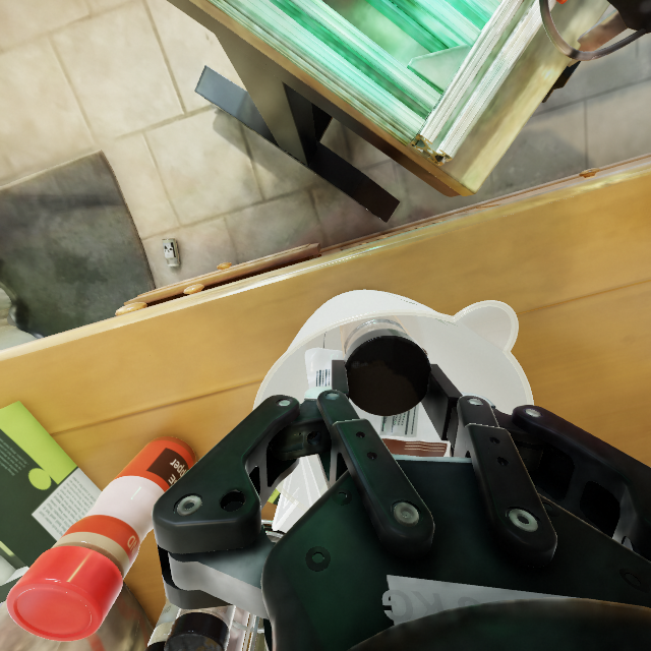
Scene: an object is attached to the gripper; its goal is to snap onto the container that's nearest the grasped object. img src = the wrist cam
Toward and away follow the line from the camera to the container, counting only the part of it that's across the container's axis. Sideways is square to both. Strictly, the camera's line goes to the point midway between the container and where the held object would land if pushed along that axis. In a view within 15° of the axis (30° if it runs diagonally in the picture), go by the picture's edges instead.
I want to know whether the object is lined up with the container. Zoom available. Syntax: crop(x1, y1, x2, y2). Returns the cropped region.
crop(310, 300, 450, 440)
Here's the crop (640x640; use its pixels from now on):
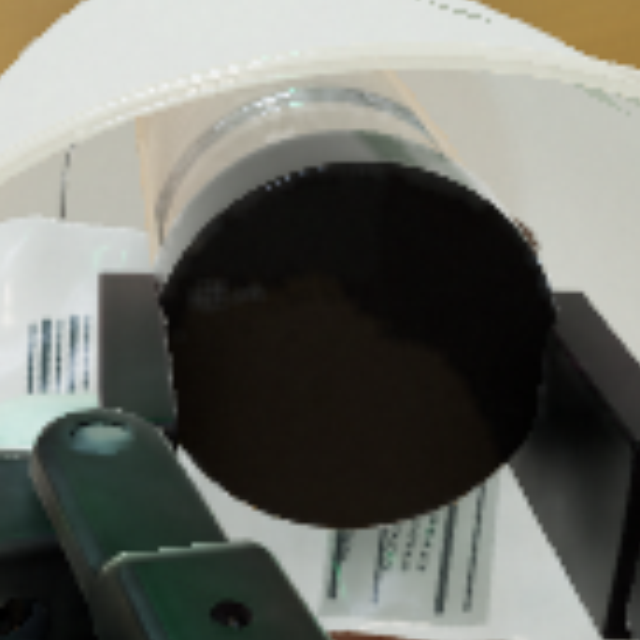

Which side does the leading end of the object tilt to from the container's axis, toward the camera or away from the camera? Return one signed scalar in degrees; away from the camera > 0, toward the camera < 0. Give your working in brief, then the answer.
Leading end at (337, 309)
10 mm back along its center line: (351, 346)
If it were straight, that would be at (352, 348)
The difference has a component of 1.8 px toward the camera
At about 8.08 px/mm, that's 1.8 / 8.08 = 0.2 mm
Its tail end leans asin(0.2 / 10) = 1° that way, so its leading end points away from the camera
Answer: 1

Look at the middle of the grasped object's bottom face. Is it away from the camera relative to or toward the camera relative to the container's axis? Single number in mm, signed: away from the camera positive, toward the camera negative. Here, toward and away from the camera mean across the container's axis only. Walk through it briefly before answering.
Leading end at (337, 309), container at (317, 248)
Gap along the axis ≈ 16.7 mm
Pushed straight on, it lands at (314, 253)
Its miss has a component of 3.2 px away from the camera
Scale that way ≈ 7.1 px/mm
Offset = 3.2 / 7.1 = 0.5 mm
Answer: 0.5
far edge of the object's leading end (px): (399, 464)
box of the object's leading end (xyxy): [147, 129, 529, 475]
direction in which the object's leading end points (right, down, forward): [0.02, -0.28, 0.96]
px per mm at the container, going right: 7.8
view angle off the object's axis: 26 degrees
